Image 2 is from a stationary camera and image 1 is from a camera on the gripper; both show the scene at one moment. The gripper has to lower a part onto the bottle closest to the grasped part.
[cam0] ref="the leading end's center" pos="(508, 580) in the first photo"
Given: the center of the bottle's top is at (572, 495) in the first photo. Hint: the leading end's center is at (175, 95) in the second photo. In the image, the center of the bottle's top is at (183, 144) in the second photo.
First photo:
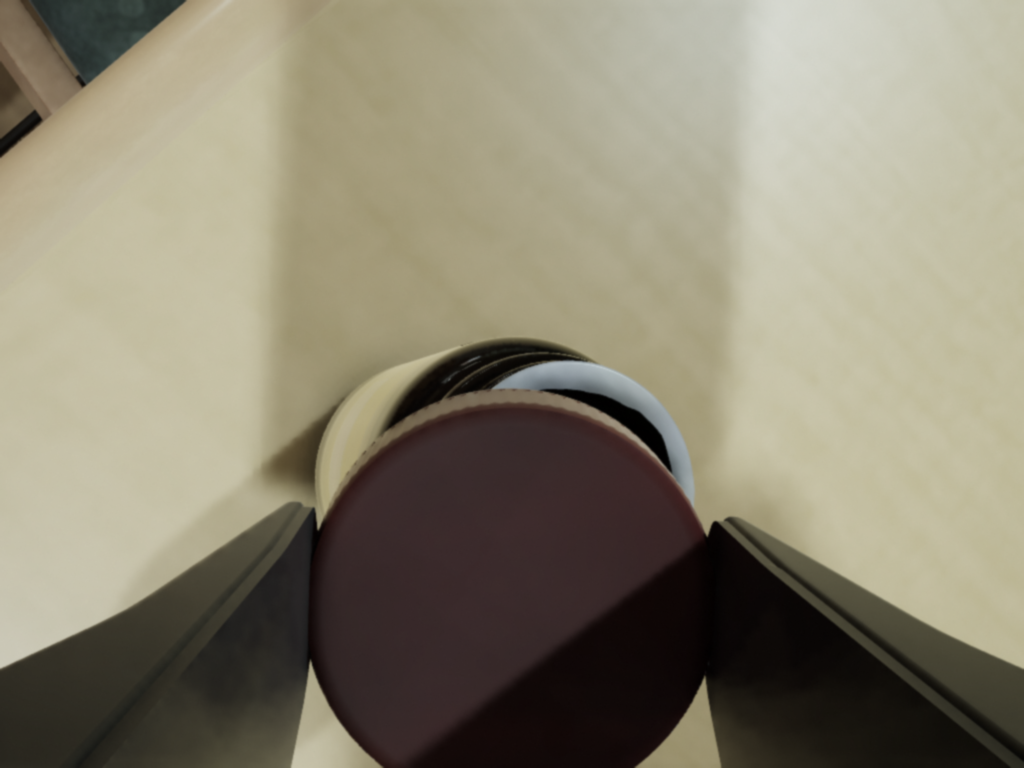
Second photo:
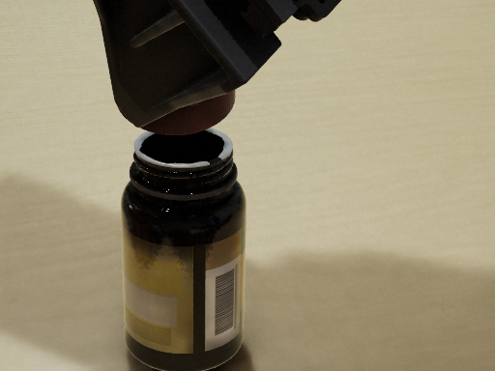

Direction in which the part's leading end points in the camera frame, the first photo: [-0.04, -0.09, 0.99]
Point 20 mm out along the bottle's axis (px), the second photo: (183, 93)
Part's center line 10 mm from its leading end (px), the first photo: (512, 607)

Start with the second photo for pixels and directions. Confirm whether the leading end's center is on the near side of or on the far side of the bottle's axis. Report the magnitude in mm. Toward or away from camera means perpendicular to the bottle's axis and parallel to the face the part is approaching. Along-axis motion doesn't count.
19 mm to the near side

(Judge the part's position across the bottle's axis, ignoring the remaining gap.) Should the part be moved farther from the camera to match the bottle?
Yes

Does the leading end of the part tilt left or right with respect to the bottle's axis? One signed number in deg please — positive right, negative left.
0.5
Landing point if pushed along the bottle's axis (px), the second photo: (176, 167)
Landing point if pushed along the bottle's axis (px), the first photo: (446, 554)

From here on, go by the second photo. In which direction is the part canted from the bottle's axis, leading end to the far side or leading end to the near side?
Far side
